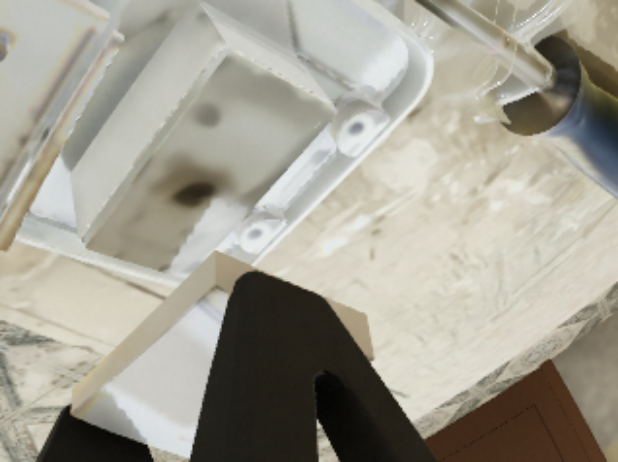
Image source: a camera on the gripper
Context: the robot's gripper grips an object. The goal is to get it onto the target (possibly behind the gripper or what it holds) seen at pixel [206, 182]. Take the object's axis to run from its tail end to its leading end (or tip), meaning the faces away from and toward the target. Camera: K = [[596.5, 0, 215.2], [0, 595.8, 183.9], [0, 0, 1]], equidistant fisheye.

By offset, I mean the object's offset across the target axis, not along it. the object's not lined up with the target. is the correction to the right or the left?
to the right
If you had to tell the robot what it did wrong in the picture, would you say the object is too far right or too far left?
I'd say it's too far left.
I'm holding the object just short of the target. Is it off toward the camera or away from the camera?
It's off away from the camera.
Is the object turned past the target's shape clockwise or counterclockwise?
counterclockwise
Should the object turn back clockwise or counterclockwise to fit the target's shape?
clockwise
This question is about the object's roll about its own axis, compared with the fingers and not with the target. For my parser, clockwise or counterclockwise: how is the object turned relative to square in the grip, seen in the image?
counterclockwise
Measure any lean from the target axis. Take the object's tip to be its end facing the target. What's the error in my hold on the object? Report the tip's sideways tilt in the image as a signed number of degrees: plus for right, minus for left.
12.0°
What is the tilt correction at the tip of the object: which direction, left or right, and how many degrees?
Left, 12.0°
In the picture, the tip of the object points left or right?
right
